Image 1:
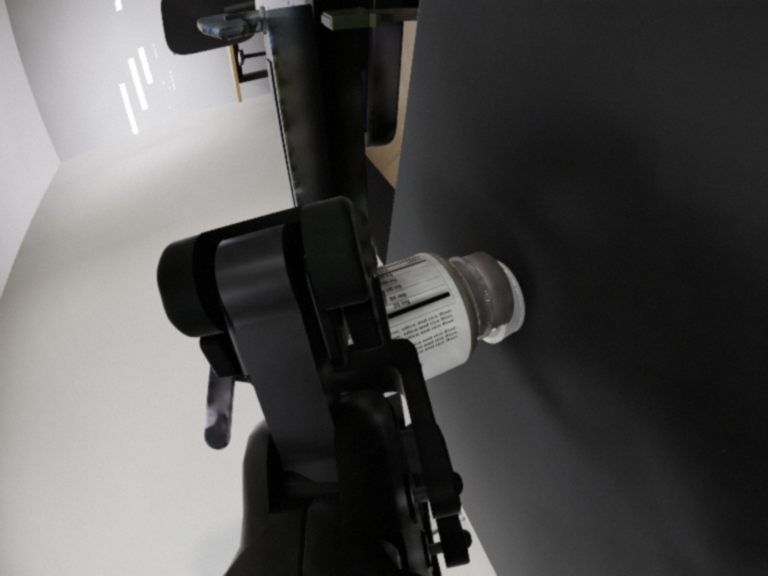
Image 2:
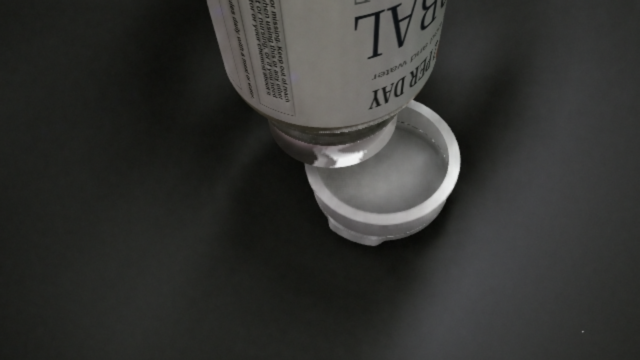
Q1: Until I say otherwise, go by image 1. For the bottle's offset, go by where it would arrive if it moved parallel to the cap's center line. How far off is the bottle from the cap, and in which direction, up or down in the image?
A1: 5.0 mm up

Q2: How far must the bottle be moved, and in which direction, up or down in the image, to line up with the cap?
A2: 5.0 mm down

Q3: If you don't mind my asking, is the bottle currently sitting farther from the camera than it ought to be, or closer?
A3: closer

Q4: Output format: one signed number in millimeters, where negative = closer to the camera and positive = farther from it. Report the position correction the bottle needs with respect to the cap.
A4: 17.1

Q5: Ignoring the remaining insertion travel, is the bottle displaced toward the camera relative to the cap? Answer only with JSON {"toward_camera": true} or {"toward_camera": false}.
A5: {"toward_camera": true}
